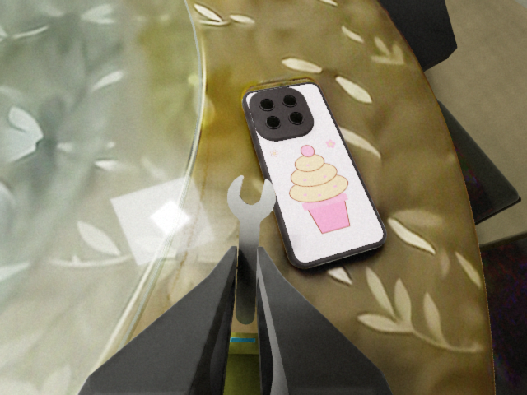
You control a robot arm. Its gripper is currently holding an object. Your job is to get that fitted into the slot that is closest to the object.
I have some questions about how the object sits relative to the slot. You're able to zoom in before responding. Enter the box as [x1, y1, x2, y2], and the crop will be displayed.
[180, 230, 310, 360]
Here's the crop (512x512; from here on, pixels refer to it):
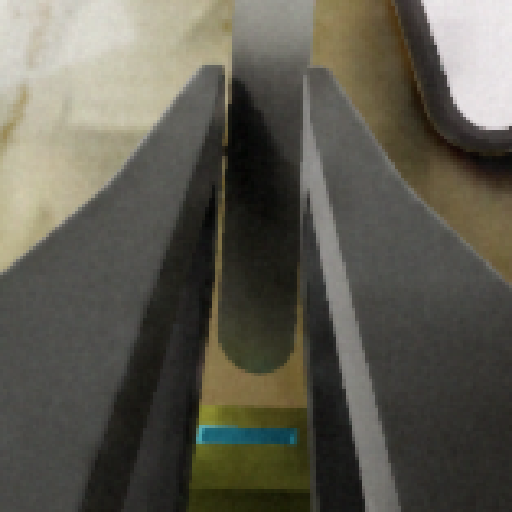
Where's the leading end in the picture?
(255, 369)
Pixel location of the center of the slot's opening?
(247, 435)
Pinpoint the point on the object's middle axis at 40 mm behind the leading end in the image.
(269, 77)
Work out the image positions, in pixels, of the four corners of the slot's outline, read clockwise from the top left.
(203, 426), (292, 428), (292, 443), (201, 442)
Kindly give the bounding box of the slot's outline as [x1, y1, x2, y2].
[201, 426, 292, 443]
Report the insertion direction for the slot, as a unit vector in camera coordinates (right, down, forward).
[-0.06, 0.99, 0.11]
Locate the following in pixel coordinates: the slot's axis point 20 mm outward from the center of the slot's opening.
(254, 290)
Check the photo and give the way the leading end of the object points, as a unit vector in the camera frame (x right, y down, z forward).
[-0.05, 1.00, 0.03]
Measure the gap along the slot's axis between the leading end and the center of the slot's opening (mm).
5.2 mm
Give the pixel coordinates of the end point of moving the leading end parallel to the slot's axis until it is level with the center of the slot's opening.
(253, 405)
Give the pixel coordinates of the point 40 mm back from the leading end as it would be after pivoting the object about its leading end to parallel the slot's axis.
(270, 84)
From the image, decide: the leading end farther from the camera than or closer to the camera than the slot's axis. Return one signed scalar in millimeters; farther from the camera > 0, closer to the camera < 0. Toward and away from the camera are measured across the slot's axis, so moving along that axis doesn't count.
5.3
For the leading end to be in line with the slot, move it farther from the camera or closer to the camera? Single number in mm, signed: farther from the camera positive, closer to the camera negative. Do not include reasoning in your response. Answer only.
-5.3
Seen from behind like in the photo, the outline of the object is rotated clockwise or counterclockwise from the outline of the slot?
clockwise
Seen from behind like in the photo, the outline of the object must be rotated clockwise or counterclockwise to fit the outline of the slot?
counterclockwise
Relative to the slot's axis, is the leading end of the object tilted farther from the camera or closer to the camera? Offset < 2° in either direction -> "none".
Closer
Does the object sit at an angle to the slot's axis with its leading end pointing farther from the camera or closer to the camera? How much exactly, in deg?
Closer, 4°
